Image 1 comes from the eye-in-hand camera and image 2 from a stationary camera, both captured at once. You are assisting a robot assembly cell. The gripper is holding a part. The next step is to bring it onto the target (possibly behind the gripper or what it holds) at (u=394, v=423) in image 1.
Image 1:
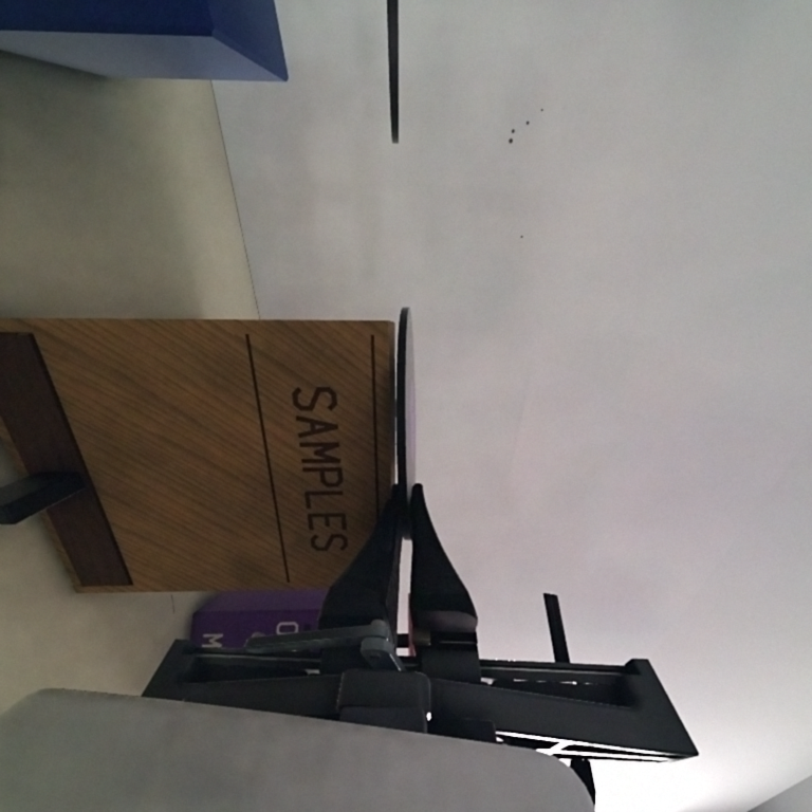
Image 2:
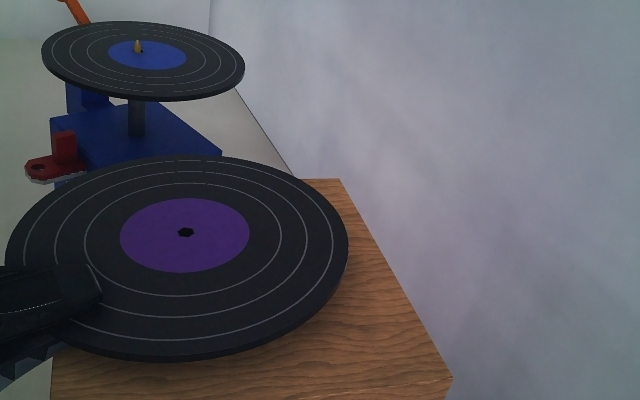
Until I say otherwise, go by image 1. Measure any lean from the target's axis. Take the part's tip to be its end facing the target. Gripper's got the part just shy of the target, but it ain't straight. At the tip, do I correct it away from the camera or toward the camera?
Toward
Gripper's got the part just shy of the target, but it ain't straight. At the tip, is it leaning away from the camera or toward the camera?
Away
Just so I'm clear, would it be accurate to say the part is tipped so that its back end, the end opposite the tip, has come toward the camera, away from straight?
Yes
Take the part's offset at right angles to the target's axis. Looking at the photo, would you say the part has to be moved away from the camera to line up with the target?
Yes
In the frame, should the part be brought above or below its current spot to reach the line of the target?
Below
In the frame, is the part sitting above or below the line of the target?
Above
